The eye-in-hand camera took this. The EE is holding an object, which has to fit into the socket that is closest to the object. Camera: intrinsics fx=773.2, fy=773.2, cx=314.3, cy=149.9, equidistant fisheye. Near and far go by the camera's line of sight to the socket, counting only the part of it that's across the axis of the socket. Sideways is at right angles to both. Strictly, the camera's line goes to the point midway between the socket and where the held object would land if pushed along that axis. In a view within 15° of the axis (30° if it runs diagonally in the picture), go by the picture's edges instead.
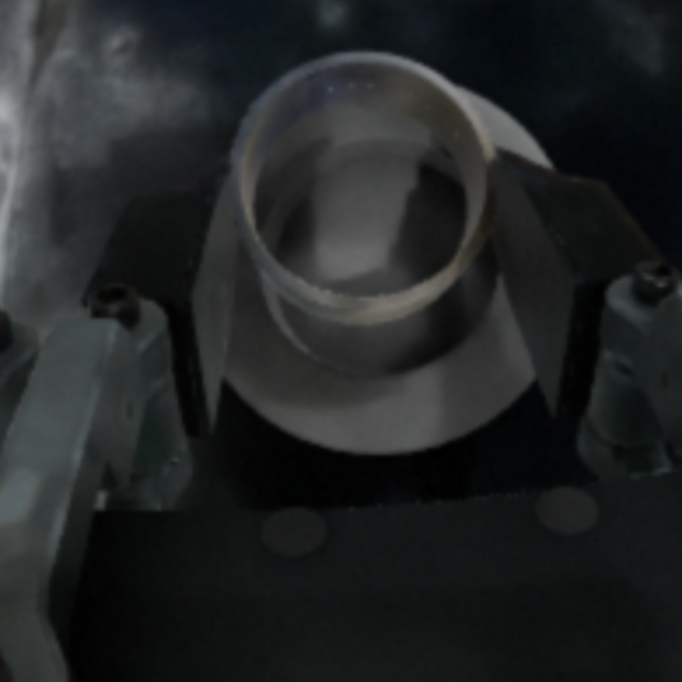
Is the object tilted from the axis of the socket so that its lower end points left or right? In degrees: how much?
left, 8°
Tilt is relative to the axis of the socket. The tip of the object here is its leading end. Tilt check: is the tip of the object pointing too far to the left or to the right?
left
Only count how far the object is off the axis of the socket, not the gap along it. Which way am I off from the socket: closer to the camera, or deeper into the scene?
Deeper into the scene.
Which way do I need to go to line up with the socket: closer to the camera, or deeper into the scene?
Closer to the camera.
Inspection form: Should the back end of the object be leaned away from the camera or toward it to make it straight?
The back end should be leaned 6° away from the camera.
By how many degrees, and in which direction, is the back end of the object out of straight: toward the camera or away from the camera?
6°, toward the camera
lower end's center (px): (360, 205)
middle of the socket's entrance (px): (377, 253)
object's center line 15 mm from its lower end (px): (363, 182)
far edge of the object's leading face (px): (309, 105)
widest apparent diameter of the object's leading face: 237 px
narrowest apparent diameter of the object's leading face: 228 px
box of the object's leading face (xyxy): [241, 95, 478, 324]
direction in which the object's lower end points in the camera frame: [0.03, 0.33, 0.95]
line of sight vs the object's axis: 15°
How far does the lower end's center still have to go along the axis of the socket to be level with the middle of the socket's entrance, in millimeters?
Can't tell exactly from nearly end-on: probably 0 to 9 mm. A side view would help.
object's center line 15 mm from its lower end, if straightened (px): (347, 179)
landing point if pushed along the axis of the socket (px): (364, 213)
